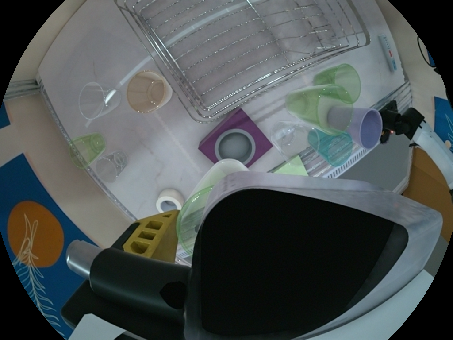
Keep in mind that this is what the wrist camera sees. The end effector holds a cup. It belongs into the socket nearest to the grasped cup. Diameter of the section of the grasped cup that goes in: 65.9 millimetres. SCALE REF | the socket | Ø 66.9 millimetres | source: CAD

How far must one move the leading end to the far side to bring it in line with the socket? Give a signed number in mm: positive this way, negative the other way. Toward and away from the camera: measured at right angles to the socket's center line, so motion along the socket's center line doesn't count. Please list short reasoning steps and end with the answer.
Leading end at (228, 177), socket at (235, 148)
Gap along the axis ≈ 81.6 mm
Pushed straight in, it lands at (225, 158)
Its miss has a component of 6.2 px to the far side
Scale that way ≈ 0.47 px/mm
Offset = 6.2 / 0.47 = 13.2 mm
So: -13.2
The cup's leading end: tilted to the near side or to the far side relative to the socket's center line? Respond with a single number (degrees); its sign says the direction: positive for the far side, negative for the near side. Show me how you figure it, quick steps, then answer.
Leading end at (228, 177)
10 mm back along its center line: (229, 179)
If it were straight, that would be at (229, 181)
The difference has a component of 1.1 px to the near side
At about 0.59 px/mm, that's 1.1 / 0.59 = 1.9 mm
Its rear end leans asin(1.9 / 10) = 11° that way, so its leading end points to the far side
So: 11
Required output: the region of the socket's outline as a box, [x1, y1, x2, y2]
[218, 132, 252, 164]
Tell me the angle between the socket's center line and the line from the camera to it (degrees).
20 degrees
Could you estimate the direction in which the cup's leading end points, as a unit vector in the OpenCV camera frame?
[0.00, -0.26, 0.96]
